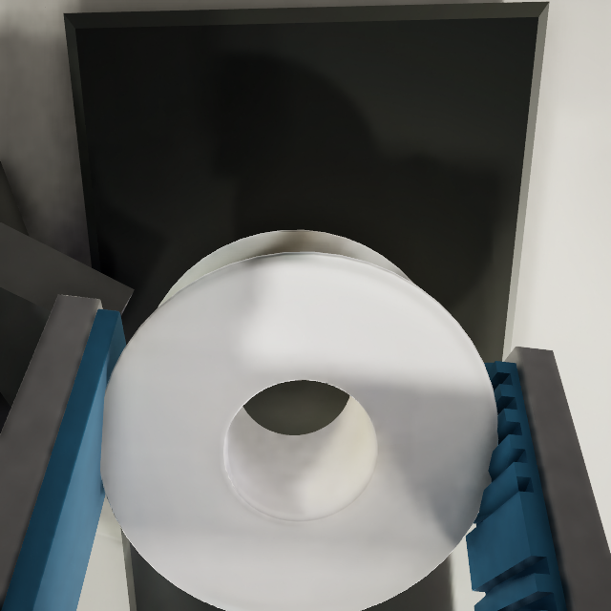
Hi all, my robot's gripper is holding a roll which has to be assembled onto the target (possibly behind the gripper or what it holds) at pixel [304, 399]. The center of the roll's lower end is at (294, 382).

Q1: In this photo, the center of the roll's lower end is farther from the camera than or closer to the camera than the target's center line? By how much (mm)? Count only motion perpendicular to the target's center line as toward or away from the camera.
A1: closer, 21 mm

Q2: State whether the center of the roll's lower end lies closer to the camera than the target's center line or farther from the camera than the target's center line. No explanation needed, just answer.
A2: closer

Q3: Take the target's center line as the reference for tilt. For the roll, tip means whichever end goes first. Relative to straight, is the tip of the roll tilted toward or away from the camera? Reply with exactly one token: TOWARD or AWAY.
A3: AWAY

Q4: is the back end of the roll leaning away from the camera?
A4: no

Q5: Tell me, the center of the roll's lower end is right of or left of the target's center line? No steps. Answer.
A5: left

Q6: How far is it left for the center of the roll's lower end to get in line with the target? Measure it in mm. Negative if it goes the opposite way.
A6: -2
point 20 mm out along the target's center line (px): (306, 446)
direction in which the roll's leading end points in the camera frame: [-0.05, -0.24, 0.97]

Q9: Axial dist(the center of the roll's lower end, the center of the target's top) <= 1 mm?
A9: no
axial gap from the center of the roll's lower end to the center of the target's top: 29 mm
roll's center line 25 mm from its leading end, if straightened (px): (295, 462)
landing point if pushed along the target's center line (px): (294, 323)
